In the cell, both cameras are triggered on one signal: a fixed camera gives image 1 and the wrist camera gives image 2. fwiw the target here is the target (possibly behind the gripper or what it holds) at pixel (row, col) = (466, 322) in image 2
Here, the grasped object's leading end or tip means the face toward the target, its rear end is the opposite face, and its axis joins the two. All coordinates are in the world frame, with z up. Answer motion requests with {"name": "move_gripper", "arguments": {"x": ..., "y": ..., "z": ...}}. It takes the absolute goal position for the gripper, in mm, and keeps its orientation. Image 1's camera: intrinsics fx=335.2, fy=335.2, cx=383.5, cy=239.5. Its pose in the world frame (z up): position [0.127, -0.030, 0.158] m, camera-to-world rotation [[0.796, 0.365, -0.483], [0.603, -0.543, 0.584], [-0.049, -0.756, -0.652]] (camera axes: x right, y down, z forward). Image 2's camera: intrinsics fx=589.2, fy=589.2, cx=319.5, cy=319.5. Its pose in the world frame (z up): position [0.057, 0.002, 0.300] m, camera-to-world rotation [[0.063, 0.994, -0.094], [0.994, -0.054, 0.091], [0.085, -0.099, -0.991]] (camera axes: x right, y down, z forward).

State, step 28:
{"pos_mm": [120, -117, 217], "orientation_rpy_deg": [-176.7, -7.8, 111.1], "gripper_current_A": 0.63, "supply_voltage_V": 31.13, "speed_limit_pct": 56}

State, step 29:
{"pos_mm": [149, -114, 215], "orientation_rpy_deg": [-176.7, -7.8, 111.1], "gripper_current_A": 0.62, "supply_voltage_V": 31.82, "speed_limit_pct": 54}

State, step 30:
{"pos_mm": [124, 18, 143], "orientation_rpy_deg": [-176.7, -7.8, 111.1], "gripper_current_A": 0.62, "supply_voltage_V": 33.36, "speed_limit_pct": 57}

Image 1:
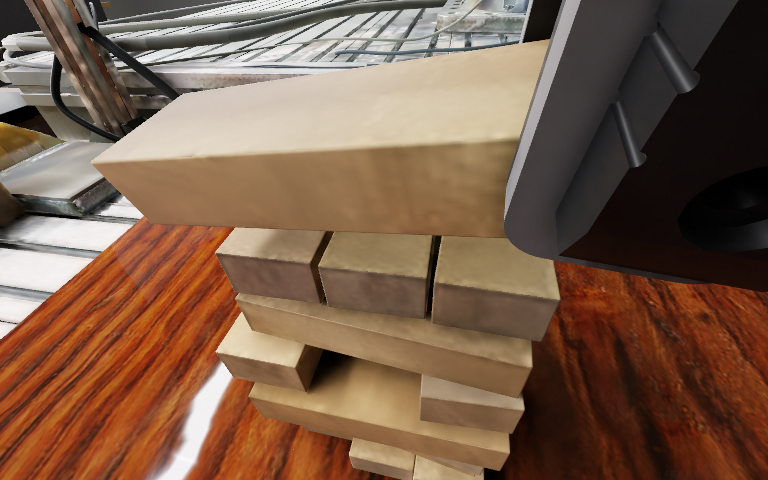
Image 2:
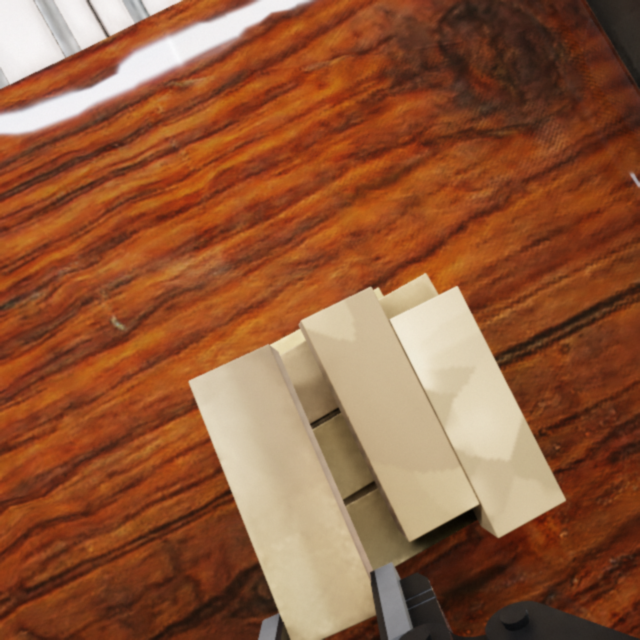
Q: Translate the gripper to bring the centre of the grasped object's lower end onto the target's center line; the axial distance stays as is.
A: {"name": "move_gripper", "arguments": {"x": 123, "y": 29, "z": 143}}

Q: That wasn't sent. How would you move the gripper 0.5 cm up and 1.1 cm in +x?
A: {"name": "move_gripper", "arguments": {"x": 135, "y": 18, "z": 148}}

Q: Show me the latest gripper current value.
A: 0.62 A

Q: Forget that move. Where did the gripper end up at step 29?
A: [149, -114, 215]
